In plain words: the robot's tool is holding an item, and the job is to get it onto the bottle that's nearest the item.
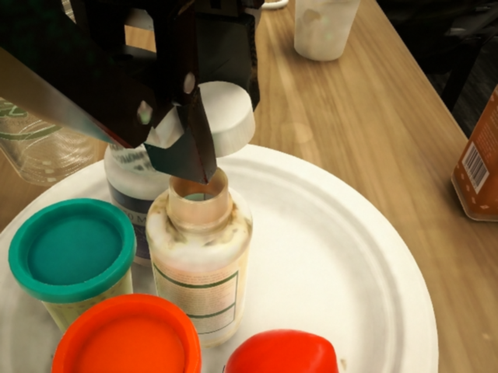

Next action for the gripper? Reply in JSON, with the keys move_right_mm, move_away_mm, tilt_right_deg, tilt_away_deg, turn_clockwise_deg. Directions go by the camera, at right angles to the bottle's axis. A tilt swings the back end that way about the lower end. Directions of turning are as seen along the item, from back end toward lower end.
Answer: {"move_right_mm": -6.4, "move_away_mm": -7.4, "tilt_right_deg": 10, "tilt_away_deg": 4, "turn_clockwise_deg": 0}
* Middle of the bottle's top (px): (198, 181)
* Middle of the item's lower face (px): (216, 130)
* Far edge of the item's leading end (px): (215, 105)
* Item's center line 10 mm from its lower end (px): (211, 108)
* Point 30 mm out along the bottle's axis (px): (197, 114)
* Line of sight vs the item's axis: 48°
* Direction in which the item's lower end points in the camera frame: [0.11, 0.64, 0.76]
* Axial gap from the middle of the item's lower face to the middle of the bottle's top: 17.5 mm
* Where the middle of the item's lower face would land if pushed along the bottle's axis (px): (216, 167)
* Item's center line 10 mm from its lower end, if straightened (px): (216, 106)
